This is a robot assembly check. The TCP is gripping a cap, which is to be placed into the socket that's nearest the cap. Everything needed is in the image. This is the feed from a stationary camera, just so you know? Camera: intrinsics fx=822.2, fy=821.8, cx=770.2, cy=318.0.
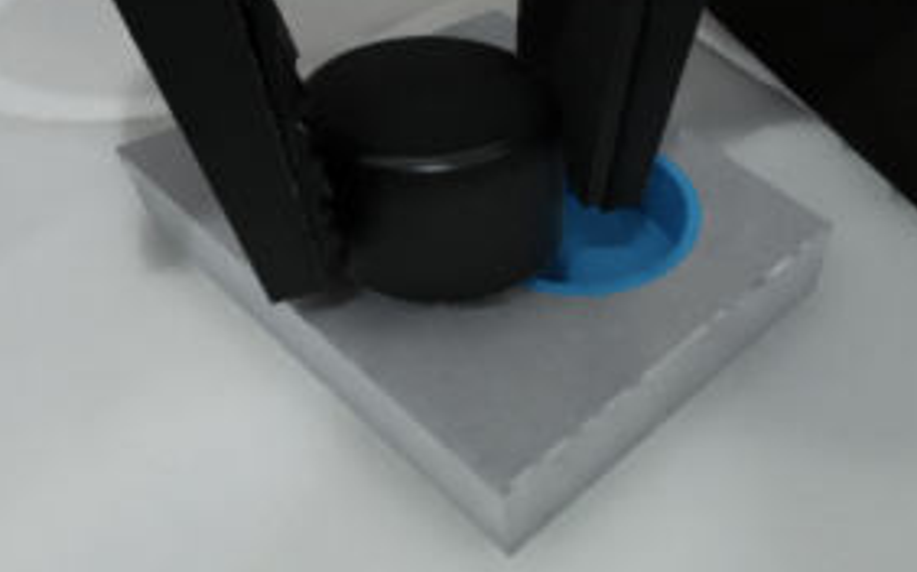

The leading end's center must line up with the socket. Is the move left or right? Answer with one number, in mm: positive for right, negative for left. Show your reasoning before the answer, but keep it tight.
Leading end at (452, 226), socket at (579, 204)
Gap along the axis ≈ 2.9 mm
Pushed straight in, it lands at (454, 240)
Its miss has a component of 127.2 px left
Scale that way ≈ 6.46 px/mm
Offset = 127.2 / 6.46 = 19.7 mm
Final answer: 19.7

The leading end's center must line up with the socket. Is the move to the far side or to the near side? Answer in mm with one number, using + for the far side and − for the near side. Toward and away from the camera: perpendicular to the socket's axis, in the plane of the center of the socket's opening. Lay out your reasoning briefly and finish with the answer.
Leading end at (452, 226), socket at (579, 204)
Gap along the axis ≈ 2.9 mm
Pushed straight in, it lands at (454, 240)
Its miss has a component of 31.4 px to the near side
Scale that way ≈ 4.23 px/mm
Offset = 31.4 / 4.23 = 7.4 mm
Final answer: 7.4

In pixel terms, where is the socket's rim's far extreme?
(570, 137)

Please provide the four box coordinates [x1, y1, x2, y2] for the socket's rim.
[463, 137, 687, 284]

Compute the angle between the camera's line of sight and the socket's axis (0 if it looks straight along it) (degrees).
48°

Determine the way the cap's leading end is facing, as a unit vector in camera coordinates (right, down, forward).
[-0.14, 0.69, 0.71]
